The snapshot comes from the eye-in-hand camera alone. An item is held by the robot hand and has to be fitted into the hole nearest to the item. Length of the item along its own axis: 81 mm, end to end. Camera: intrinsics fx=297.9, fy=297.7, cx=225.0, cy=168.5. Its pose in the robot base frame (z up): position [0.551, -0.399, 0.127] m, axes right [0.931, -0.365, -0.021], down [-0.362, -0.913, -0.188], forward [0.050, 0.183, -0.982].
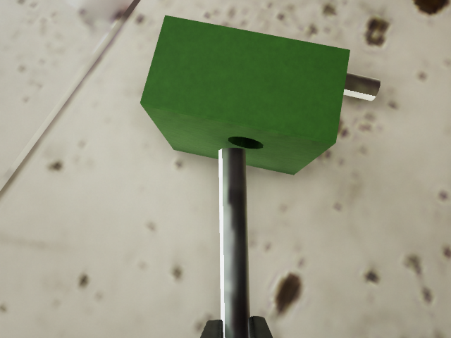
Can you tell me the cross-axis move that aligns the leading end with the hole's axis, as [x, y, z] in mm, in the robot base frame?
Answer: [3.3, -2.2, 4.5]
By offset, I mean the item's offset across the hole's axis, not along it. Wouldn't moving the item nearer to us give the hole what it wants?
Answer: Yes
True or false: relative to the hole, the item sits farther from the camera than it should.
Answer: True
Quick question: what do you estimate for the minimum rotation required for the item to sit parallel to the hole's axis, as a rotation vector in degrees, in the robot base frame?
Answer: [-1, 1, -13]
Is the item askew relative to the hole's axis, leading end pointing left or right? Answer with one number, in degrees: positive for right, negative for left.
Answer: -13
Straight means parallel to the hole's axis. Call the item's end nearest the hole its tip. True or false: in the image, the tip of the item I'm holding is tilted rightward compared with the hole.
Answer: False
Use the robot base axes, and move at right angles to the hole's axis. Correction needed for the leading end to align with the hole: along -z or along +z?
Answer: +z
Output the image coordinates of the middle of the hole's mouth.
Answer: (245, 143)
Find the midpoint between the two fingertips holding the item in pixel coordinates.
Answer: (235, 330)
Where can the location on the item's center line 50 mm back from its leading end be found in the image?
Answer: (235, 309)
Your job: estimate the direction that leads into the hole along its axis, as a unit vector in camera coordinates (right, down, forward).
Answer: [0.21, -0.96, 0.18]
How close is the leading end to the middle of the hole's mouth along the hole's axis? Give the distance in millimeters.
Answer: 2.3 mm
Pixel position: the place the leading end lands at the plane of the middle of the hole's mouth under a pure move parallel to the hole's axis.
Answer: (233, 144)
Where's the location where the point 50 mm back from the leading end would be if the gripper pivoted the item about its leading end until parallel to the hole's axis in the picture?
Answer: (198, 305)
